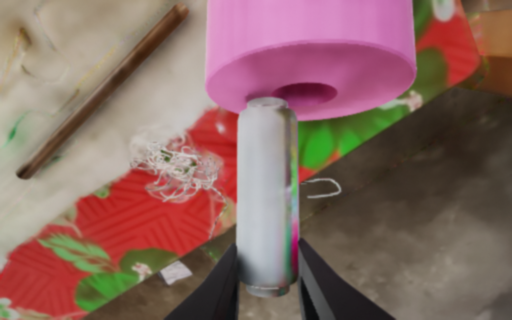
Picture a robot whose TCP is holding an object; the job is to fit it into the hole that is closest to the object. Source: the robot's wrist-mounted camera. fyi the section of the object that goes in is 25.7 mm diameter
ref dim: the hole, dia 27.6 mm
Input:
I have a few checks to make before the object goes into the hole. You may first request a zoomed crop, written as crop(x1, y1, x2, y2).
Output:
crop(100, 30, 390, 320)
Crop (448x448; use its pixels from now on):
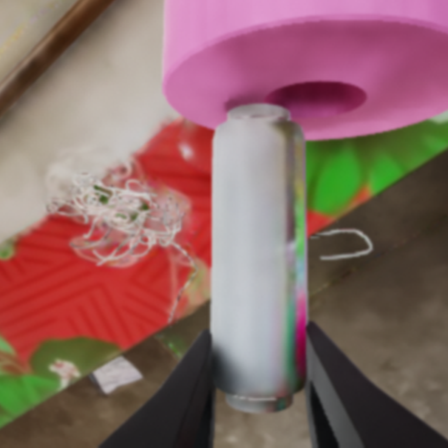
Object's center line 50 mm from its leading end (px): (259, 295)
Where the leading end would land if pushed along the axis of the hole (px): (258, 106)
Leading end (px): (258, 114)
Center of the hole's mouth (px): (313, 101)
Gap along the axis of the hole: 2.3 mm
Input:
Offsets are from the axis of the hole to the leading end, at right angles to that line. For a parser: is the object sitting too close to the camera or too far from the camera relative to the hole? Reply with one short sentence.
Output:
It is too far from the camera.
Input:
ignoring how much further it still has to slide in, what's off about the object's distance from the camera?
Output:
it's too far
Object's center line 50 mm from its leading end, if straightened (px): (258, 295)
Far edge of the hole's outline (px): (310, 118)
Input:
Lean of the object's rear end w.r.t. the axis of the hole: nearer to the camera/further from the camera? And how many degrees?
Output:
0°
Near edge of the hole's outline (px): (317, 81)
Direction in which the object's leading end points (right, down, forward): [0.00, -0.99, 0.10]
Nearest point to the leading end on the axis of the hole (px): (313, 110)
